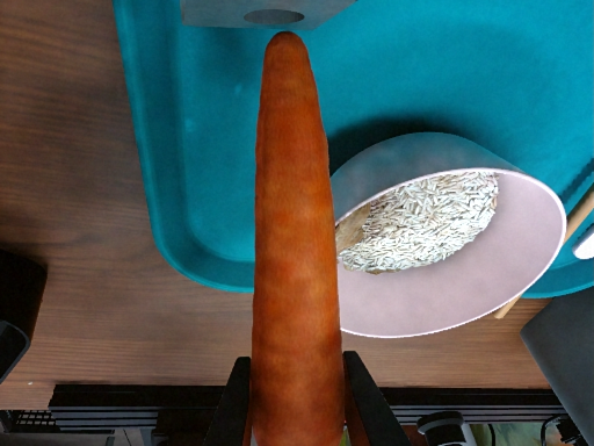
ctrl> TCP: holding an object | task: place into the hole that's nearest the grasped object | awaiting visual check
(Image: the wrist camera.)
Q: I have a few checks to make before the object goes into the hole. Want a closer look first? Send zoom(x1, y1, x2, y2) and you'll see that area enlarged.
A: zoom(160, 0, 430, 270)
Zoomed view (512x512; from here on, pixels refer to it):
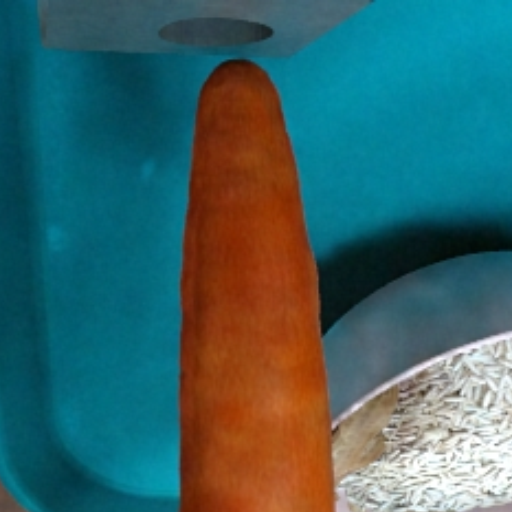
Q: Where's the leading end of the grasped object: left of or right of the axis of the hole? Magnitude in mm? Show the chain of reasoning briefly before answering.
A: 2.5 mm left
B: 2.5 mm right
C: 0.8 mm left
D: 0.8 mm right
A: Leading end at (238, 56), hole at (216, 33)
Gap along the axis ≈ 1.6 mm
Pushed straight in, it lands at (237, 42)
Its miss has a component of 21.0 px right
Scale that way ≈ 8.26 px/mm
Offset = 21.0 / 8.26 = 2.5 mm
Final answer: B
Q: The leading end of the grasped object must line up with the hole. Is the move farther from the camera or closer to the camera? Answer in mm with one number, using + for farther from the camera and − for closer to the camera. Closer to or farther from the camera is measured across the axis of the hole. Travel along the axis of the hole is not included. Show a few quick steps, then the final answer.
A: Leading end at (238, 56), hole at (216, 33)
Gap along the axis ≈ 1.6 mm
Pushed straight in, it lands at (237, 42)
Its miss has a component of 9.9 px farther from the camera
Scale that way ≈ 2.1 px/mm
Offset = 9.9 / 2.1 = 4.7 mm
Final answer: -4.7
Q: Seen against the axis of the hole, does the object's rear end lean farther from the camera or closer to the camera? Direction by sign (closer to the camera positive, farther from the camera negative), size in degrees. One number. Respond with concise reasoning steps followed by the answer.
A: If it were straight, the object would be seen about 78° from end-on
It's seen about 78° from end-on
Its rear end leans 78 - 78 = 0°
Final answer: 0
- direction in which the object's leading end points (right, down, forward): [-0.03, -0.96, -0.27]
